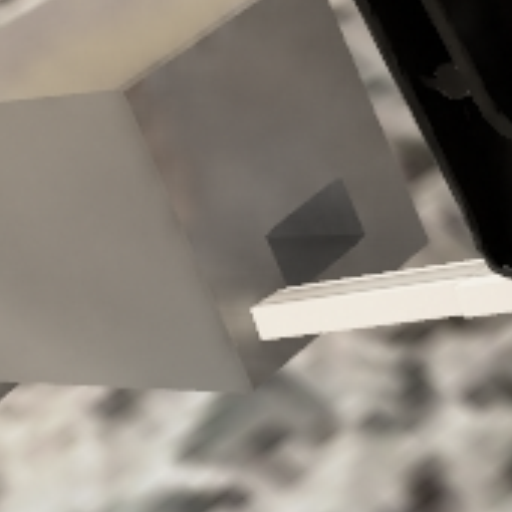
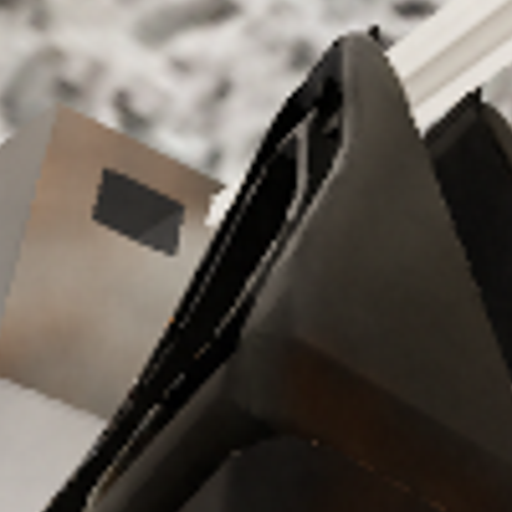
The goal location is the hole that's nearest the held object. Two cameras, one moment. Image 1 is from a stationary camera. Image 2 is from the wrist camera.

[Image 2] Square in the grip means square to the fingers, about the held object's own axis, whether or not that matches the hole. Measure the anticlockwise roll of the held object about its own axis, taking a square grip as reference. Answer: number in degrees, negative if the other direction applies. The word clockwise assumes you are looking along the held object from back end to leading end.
1
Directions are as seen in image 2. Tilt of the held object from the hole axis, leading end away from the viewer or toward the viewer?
Away
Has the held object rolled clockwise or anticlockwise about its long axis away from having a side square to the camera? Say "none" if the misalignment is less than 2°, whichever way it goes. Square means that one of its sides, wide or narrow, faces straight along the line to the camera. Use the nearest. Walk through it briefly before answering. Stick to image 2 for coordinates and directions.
Across its leading end, its midline runs from [206, 211] to [246, 233]
Square to the camera, that would run from [213, 201] to [239, 243]
So it's rolled about 32° anticlockwise
Answer: Anticlockwise
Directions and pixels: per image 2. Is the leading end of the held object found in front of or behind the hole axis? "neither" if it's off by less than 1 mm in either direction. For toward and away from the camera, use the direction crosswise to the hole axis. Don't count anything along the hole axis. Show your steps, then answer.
Image 2: leading end at [226, 222], hole at [139, 212]
Image 1: leading end at [269, 314], hole at [316, 235]
Let g be the gap along the axis, d the offset away from image 2's camera, and s the offset downward in image 2
s ≈ 6.1 mm
In image 2 it looks 8.0 mm out along the axis: 0.62 g + 0.78 d - 0.02 s = 8.0
In image 1 it looks -4.5 mm out along the axis: 0.7 g - 0.19 d - 0.69 s = -4.5
Solving: g = 2.0 mm, d = 8.8 mm
Answer: Behind
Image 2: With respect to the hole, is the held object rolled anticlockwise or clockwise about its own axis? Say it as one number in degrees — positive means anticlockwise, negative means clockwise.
-8
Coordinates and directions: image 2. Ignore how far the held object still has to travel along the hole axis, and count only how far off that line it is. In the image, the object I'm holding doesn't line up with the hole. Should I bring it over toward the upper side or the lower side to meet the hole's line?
upper
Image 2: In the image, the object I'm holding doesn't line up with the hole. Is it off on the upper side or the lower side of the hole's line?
lower
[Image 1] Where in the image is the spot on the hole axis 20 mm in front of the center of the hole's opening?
[478, 230]
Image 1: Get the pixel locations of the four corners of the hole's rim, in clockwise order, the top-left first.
[264, 234], [340, 174], [366, 236], [291, 297]
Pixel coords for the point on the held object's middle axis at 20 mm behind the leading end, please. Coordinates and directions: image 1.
[445, 290]
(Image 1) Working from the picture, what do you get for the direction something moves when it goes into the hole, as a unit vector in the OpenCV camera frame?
[-0.62, 0.13, 0.78]
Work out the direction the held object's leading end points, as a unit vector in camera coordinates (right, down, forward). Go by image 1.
[-0.67, 0.22, 0.70]
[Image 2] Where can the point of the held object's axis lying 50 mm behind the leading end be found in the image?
[470, 39]
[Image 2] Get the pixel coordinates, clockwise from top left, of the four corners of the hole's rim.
[103, 165], [185, 204], [175, 259], [91, 220]
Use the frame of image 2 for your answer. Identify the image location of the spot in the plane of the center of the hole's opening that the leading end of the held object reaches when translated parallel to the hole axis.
[217, 228]
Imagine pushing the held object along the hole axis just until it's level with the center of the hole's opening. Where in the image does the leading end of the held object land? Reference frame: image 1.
[255, 314]
